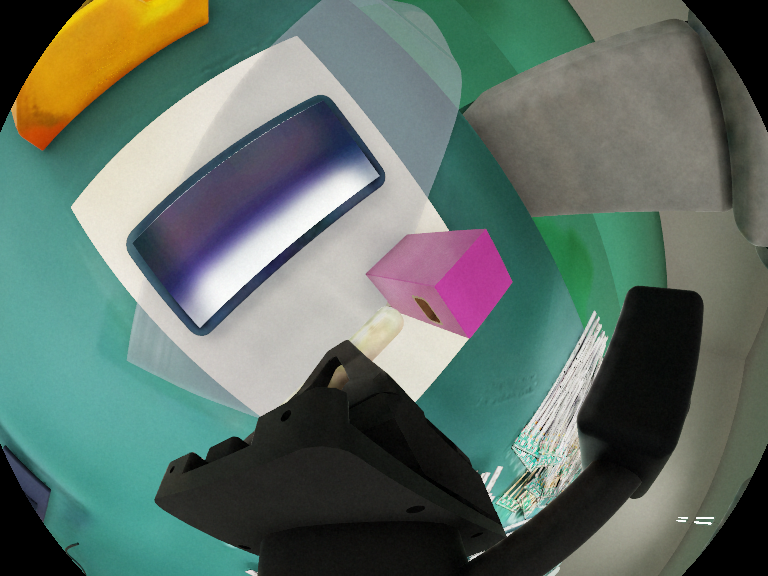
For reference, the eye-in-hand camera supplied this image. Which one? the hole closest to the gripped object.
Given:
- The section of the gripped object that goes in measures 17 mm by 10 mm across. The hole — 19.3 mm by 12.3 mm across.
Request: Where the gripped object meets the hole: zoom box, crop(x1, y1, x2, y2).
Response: crop(310, 250, 490, 430)
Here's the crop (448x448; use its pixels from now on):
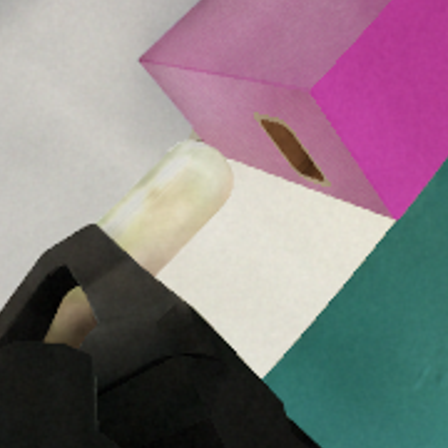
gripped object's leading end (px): (218, 156)
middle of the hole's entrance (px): (292, 150)
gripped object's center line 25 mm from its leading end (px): (141, 234)
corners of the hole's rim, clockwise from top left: (256, 117), (286, 125), (328, 183), (297, 172)
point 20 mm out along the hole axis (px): (234, 213)
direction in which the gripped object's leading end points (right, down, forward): [0.68, -0.65, 0.32]
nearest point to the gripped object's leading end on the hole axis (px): (255, 191)
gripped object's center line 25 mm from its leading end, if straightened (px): (141, 236)
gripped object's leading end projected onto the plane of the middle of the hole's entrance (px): (256, 116)
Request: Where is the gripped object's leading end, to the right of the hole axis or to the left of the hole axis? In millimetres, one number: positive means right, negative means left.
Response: -12
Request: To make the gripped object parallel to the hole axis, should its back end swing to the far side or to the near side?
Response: far side
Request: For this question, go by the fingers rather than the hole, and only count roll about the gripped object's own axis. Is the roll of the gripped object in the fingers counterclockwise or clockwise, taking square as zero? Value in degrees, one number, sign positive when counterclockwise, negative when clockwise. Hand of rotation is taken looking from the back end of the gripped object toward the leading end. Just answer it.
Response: -7
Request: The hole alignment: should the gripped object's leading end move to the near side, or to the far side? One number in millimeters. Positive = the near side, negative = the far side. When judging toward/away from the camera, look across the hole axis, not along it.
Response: 0
